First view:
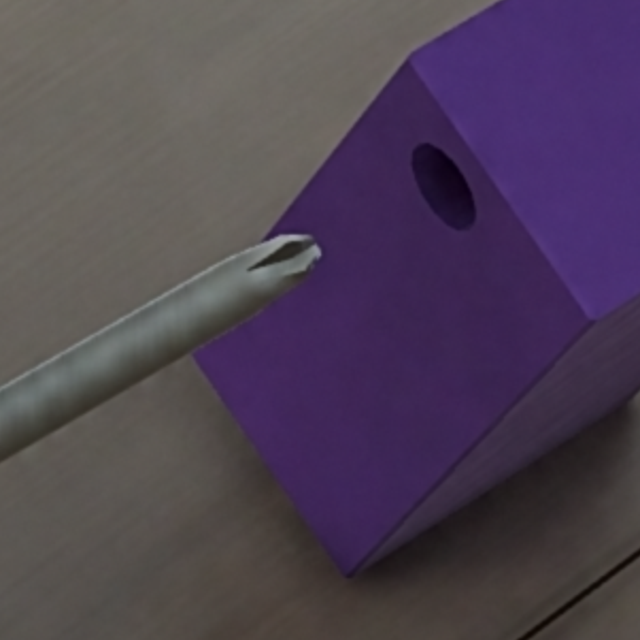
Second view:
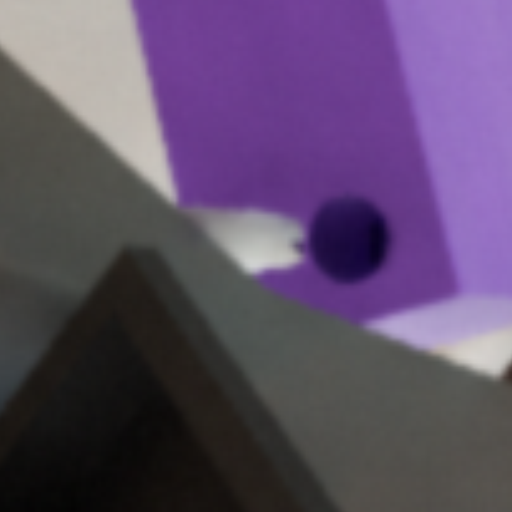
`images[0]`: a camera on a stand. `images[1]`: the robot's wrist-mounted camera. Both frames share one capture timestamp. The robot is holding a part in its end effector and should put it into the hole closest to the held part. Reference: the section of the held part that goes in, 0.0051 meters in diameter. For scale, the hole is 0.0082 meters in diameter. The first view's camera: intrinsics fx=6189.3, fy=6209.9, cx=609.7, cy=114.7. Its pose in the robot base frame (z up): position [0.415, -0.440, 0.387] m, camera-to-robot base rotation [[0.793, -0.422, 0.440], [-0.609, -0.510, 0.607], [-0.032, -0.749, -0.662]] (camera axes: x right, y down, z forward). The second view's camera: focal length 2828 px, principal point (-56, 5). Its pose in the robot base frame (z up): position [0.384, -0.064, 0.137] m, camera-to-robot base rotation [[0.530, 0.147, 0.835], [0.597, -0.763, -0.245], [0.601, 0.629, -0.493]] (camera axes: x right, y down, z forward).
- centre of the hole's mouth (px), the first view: (443, 187)
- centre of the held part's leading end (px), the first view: (315, 244)
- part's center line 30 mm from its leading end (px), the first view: (20, 413)
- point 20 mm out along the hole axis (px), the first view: (255, 300)
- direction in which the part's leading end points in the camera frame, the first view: [0.76, -0.44, 0.48]
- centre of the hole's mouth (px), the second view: (348, 239)
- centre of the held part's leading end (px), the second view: (296, 243)
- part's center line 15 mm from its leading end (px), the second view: (216, 238)
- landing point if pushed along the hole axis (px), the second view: (363, 247)
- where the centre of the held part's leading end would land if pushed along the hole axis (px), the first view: (439, 169)

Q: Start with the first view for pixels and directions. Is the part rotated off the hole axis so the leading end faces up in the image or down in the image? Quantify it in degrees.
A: down, 1°

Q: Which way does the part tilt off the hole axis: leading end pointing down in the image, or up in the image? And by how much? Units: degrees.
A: down, 1°

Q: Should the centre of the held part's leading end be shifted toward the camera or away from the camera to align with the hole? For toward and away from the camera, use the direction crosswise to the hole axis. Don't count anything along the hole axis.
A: away

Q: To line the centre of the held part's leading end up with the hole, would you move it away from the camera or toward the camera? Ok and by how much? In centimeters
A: away, 0.09 cm

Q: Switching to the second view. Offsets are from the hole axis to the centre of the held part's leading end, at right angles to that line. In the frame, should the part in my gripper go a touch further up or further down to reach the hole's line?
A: up

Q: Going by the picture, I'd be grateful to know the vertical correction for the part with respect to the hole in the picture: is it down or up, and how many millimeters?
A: Up, 0.7 mm
